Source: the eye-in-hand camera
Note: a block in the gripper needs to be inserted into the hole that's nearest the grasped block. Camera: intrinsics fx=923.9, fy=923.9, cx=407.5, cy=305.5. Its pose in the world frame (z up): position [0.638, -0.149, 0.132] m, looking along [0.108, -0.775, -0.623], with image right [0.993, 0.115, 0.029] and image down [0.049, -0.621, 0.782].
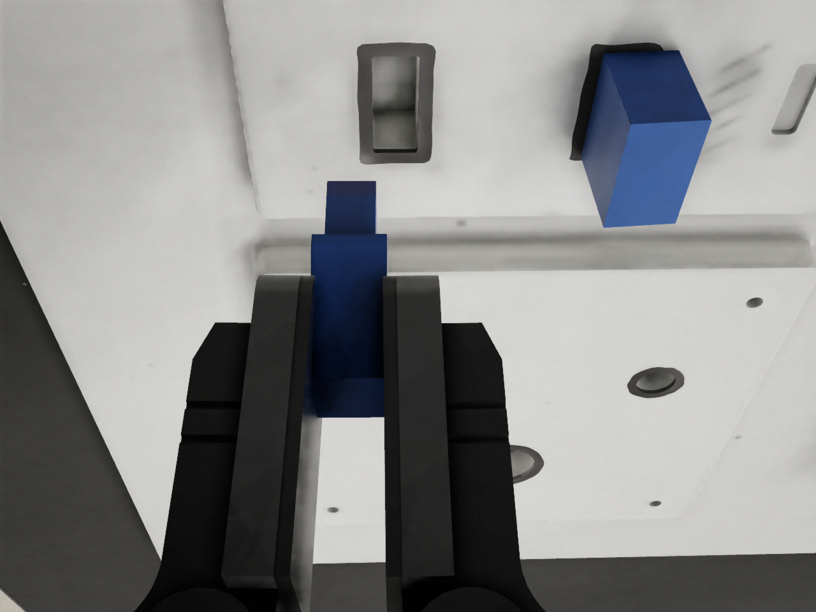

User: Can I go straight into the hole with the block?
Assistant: Not yet. Swing the block's back end 4° nearer to the camera, pivoting on its leading end. Move the block 6 mm to the right and 3 mm further from the camera. Then slide it straight in.

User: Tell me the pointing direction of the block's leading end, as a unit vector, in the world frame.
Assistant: [0.01, 0.07, -1.00]

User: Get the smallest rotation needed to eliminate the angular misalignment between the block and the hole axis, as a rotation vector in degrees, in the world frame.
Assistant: [-4, 0, 0]

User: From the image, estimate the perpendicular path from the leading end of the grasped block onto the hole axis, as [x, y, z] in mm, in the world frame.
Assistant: [6.5, -2.5, 0.0]

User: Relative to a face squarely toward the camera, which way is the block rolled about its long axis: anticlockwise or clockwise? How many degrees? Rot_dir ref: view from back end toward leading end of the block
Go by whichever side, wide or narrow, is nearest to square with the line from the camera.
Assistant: Anticlockwise, 3°

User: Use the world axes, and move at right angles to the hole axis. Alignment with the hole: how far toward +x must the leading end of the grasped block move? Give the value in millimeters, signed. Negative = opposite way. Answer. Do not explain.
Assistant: +7
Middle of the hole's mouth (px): (395, 107)
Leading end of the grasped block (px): (354, 226)
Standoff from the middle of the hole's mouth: 29 mm
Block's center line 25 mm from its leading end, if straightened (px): (352, 378)
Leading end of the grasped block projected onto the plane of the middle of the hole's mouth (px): (355, 91)
